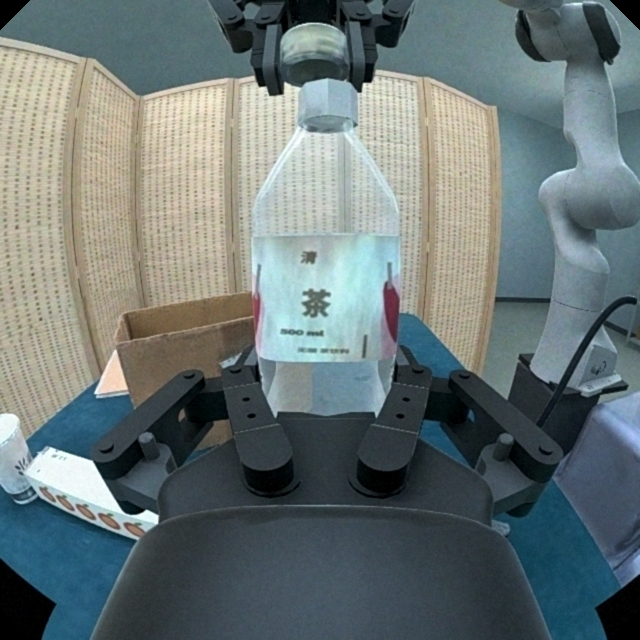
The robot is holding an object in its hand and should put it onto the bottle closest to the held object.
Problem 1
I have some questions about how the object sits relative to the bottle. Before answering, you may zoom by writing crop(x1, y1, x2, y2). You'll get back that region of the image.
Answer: crop(250, 0, 400, 150)
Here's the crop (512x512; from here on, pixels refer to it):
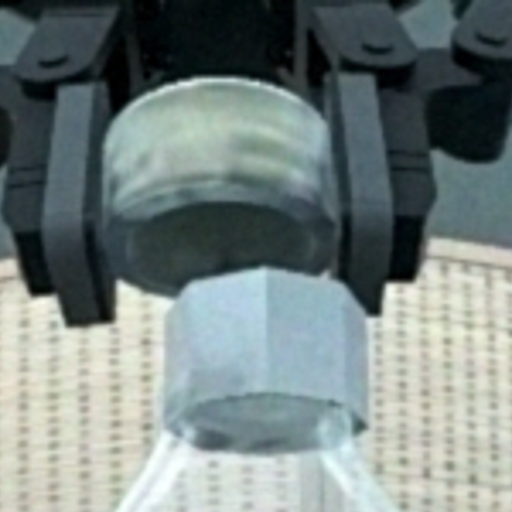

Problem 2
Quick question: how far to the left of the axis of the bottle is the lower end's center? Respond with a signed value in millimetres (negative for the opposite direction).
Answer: 5.8

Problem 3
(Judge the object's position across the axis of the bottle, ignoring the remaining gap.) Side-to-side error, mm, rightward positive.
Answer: -5.8 mm

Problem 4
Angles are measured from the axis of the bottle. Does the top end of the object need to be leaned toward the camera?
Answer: Yes

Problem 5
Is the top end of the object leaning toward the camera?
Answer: No
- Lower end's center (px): (220, 249)
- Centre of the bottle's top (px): (265, 311)
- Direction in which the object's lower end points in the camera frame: [0.03, 0.97, 0.25]
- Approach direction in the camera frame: [0.01, 0.95, 0.31]
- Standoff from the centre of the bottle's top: 10.2 mm
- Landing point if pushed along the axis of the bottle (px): (221, 311)
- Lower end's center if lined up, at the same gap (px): (264, 250)
